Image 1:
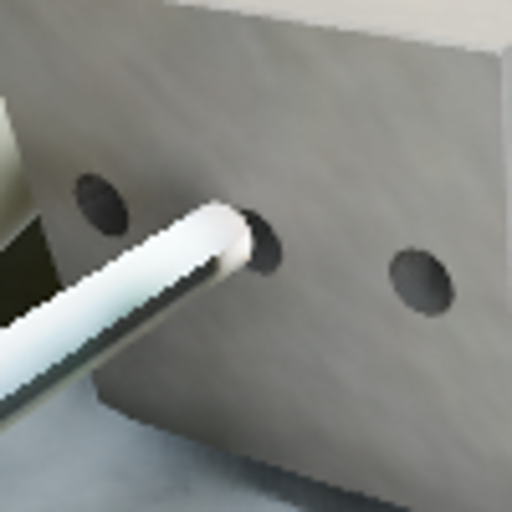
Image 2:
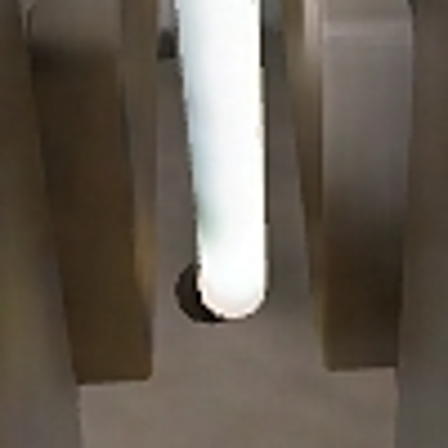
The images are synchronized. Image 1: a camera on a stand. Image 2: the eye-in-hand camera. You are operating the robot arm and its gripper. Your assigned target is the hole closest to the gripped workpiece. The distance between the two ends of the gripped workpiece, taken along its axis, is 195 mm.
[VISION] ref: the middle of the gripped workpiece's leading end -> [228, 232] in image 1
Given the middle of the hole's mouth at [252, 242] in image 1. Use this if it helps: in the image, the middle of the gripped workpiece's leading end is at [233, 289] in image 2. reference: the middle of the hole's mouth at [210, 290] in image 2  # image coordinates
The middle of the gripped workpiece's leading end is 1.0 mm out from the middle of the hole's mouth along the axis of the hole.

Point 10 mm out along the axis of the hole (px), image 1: [198, 279]
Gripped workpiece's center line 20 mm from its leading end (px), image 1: [115, 306]
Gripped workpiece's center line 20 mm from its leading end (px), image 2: [227, 199]
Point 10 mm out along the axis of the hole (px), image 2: [208, 245]
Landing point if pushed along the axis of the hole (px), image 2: [233, 293]
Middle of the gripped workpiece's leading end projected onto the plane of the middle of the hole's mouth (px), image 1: [233, 229]
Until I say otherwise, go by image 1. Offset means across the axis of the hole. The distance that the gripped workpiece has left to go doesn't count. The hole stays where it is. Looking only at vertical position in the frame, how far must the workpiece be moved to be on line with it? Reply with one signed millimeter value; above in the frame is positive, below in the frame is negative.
-2 mm
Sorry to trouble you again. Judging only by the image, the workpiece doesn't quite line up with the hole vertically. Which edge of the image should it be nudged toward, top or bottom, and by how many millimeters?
Bottom, 2 mm
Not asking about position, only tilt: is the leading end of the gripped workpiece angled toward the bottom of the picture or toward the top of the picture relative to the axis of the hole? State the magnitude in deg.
0 degrees
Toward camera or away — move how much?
1 mm toward the camera.
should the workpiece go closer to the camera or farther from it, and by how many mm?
closer to the camera, 1 mm
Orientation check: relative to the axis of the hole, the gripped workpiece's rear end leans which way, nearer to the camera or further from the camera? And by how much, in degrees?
Nearer, 2 degrees
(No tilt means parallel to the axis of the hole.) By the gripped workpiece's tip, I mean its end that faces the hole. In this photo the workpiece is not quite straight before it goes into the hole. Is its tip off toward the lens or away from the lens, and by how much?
Away from the lens, 2°
